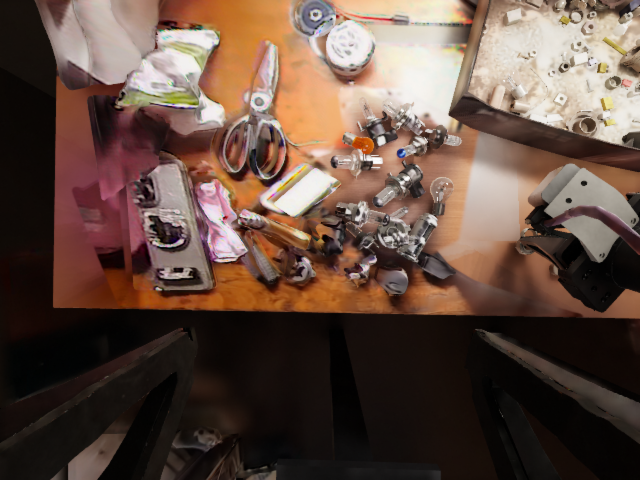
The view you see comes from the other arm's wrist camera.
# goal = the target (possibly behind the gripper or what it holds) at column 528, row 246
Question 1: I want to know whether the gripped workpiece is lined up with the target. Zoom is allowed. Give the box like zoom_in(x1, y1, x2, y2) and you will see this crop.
zoom_in(470, 190, 570, 290)
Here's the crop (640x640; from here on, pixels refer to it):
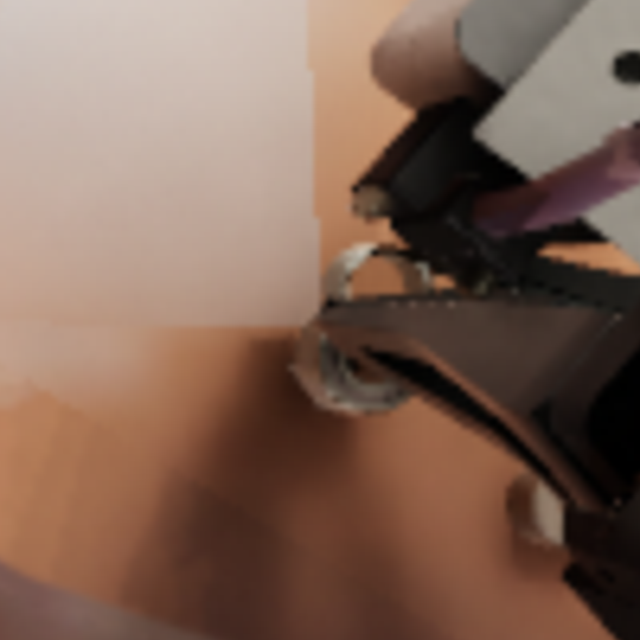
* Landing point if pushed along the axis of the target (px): x=355, y=290
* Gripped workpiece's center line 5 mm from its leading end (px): x=381, y=289
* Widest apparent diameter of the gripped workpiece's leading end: 92 px
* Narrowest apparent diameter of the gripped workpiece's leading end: 87 px
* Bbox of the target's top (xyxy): [319, 307, 427, 413]
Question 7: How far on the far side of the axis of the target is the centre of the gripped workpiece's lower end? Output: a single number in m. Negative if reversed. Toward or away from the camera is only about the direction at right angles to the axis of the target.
-0.0022
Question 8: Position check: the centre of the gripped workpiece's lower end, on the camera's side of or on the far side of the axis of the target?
Camera's side
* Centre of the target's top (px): x=373, y=360
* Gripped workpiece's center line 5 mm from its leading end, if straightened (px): x=383, y=288
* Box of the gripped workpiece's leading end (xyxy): [319, 245, 411, 333]
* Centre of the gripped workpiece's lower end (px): x=365, y=289
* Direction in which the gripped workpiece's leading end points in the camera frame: [0.08, 0.00, 1.00]
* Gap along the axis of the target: 0.0030 m
